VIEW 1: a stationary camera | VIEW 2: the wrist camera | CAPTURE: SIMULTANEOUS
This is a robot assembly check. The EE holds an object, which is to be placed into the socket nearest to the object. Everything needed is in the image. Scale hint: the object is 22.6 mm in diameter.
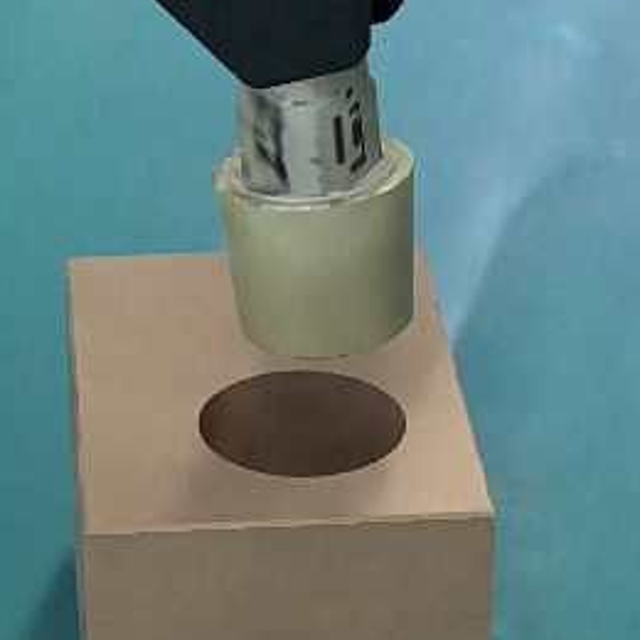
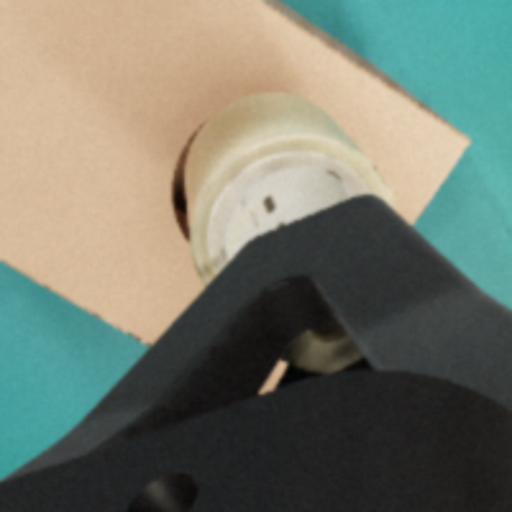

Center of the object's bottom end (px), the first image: [326, 320]
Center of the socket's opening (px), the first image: [302, 422]
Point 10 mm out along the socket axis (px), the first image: [302, 347]
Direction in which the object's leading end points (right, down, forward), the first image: [0.10, 0.88, 0.47]
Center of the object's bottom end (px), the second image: [267, 171]
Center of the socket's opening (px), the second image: [264, 186]
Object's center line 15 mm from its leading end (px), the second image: [287, 218]
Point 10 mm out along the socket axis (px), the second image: [284, 212]
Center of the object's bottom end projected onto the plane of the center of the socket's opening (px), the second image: [247, 145]
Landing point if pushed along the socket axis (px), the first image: [325, 398]

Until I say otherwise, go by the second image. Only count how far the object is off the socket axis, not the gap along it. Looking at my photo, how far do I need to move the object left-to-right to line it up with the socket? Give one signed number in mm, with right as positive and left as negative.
+2.1 mm

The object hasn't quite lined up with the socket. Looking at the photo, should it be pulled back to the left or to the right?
It should be pulled back to the right.

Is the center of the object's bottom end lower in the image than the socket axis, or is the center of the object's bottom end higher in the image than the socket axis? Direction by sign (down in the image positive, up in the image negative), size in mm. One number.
-5.6

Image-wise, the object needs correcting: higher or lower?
Lower

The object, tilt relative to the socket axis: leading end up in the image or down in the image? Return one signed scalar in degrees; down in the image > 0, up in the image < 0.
-2

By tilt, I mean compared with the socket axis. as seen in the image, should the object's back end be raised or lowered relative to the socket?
it should be raised.

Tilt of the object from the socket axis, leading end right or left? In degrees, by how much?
Right, 6 degrees

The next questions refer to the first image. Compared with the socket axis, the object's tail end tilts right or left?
Left

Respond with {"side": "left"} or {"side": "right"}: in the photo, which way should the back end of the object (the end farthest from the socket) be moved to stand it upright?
{"side": "right"}

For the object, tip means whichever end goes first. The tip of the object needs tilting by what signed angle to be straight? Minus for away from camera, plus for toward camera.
-3°
